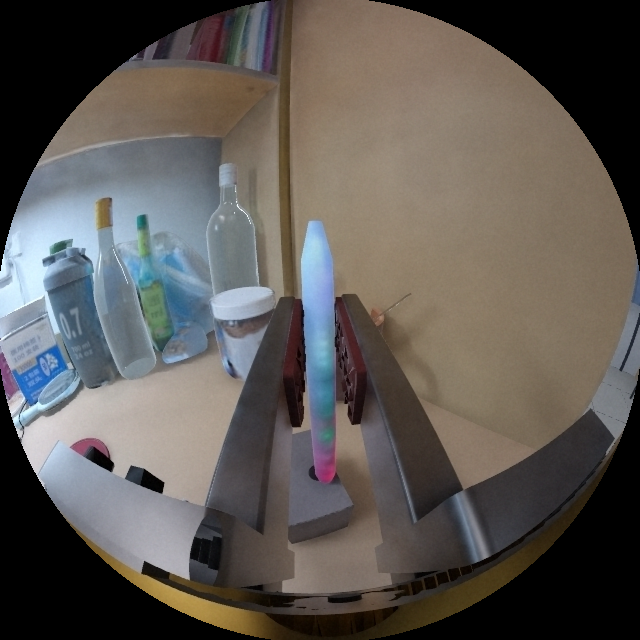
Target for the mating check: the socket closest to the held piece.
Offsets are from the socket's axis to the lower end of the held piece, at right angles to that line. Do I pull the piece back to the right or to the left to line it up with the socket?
left
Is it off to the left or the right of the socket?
right
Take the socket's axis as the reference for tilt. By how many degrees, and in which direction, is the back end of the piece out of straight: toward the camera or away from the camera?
5°, away from the camera
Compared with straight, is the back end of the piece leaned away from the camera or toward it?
Away from the camera
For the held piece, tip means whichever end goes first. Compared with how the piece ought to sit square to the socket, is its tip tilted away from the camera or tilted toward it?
Toward it
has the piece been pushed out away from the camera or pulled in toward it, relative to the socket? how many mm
pulled in toward the camera, 5.3 mm
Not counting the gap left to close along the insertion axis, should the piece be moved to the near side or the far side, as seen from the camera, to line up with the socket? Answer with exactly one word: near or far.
far
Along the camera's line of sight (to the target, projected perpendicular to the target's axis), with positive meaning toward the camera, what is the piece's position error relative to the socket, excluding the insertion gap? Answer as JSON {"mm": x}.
{"mm": 5.3}
